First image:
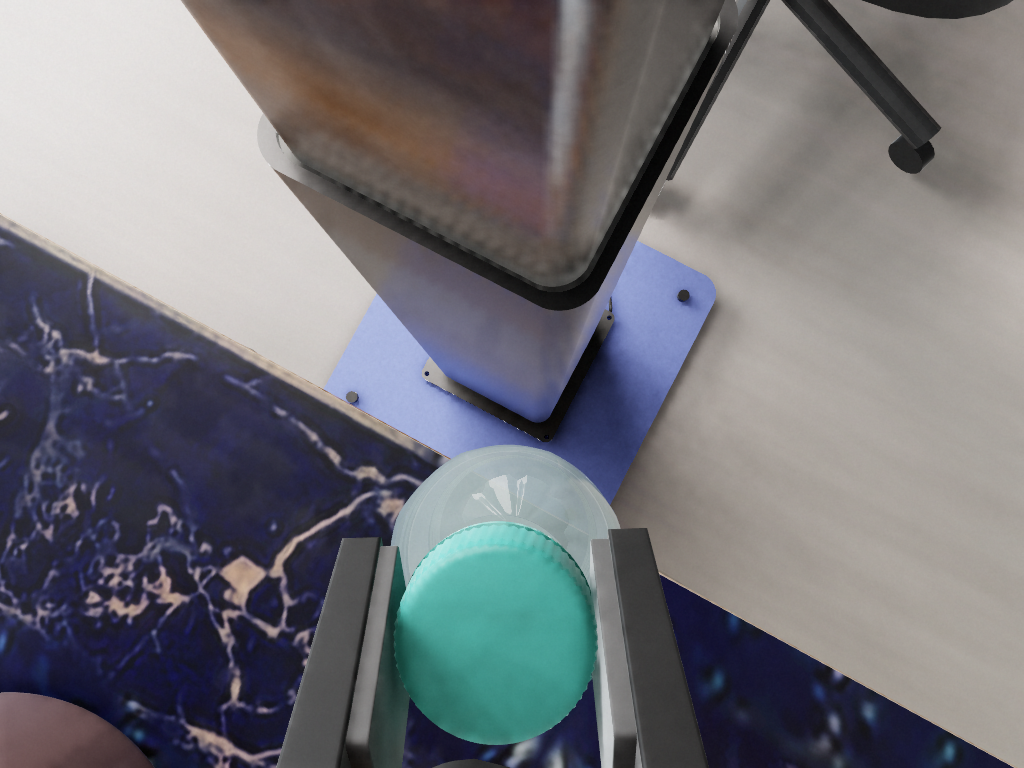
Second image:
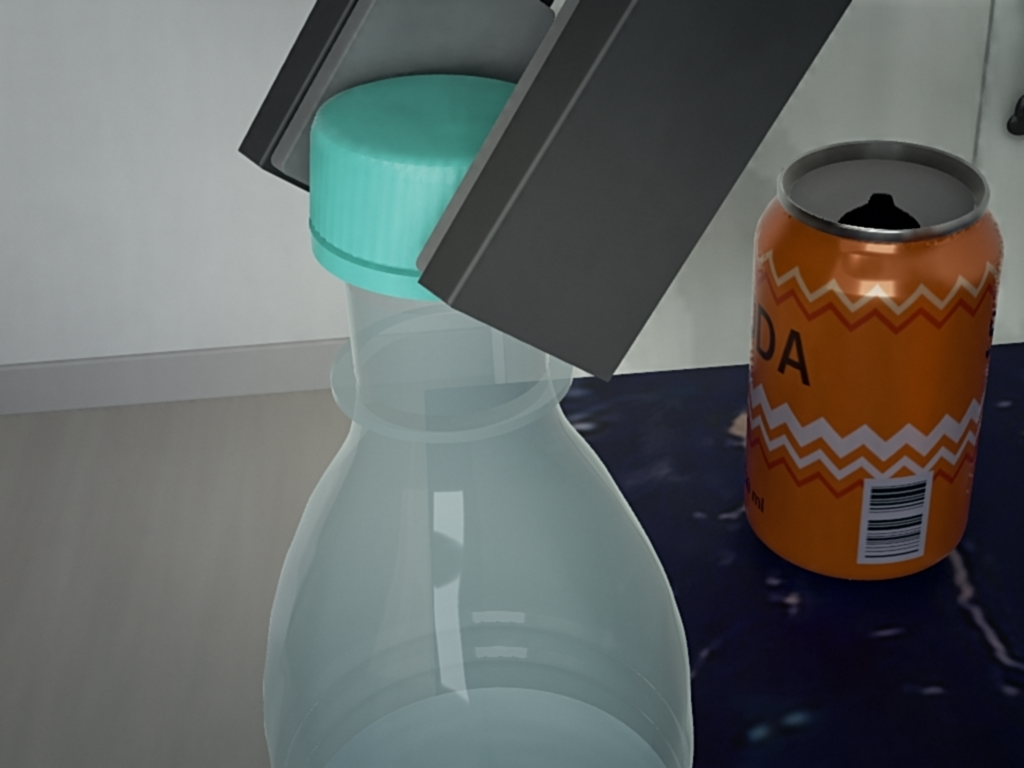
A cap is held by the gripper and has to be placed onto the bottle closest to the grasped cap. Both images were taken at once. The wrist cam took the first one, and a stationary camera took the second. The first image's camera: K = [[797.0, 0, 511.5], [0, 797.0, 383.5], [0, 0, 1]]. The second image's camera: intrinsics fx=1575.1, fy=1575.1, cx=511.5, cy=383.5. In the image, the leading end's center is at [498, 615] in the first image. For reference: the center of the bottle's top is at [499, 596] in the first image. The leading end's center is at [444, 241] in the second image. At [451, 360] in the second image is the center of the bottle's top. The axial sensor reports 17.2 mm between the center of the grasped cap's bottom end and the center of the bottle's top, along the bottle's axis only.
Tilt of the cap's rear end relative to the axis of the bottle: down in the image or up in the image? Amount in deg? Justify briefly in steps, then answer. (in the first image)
Leading end at [498, 615]
10 mm back along its center line: [496, 632]
If it were straight, that would be at [496, 626]
The difference has a component of 6.0 px down in the image
At about 6.27 px/mm, that's 6.0 / 6.27 = 1.0 mm
Its rear end leans asin(1.0 / 10) = 6° that way, so its leading end points up in the image
Answer: Down, 6°
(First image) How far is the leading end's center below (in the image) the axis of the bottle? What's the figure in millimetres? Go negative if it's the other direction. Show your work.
Leading end at [498, 615], bottle at [499, 596]
Gap along the axis ≈ 17.2 mm
Pushed straight on, it lands at [502, 600]
Its miss has a component of 3.2 px down in the image
Scale that way ≈ 5.17 px/mm
Offset = 3.2 / 5.17 = 0.6 mm
Answer: +0.6
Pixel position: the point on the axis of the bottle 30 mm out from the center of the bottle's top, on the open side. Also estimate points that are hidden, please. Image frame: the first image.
[492, 625]
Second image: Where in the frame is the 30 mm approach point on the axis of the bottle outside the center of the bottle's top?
[434, 150]
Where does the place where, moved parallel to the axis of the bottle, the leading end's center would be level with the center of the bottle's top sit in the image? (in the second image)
[453, 357]
